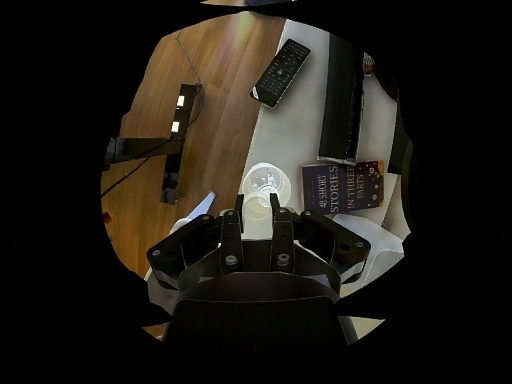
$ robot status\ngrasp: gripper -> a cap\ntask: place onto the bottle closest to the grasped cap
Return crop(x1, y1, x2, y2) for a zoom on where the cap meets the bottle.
crop(200, 140, 300, 240)
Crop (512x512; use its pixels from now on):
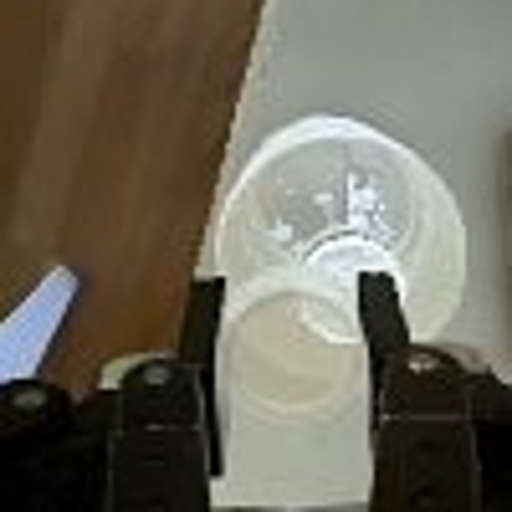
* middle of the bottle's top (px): (352, 294)
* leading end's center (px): (292, 336)
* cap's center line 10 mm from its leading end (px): (293, 354)
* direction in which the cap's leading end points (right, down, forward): [0.00, -0.26, 0.97]
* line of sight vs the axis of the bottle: 13°

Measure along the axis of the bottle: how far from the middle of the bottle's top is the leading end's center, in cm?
Unclear when looking along the axis: probably 1.00 to 3.10 cm. A look from the side would help.
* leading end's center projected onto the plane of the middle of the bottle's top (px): (293, 309)

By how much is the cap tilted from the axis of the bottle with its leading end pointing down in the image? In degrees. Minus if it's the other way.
-4

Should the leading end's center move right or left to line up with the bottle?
right

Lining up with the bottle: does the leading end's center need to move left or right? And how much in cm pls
right, 1.22 cm

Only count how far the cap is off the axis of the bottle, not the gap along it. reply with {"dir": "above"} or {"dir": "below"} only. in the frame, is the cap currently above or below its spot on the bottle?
{"dir": "below"}

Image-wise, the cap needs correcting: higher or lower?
Higher
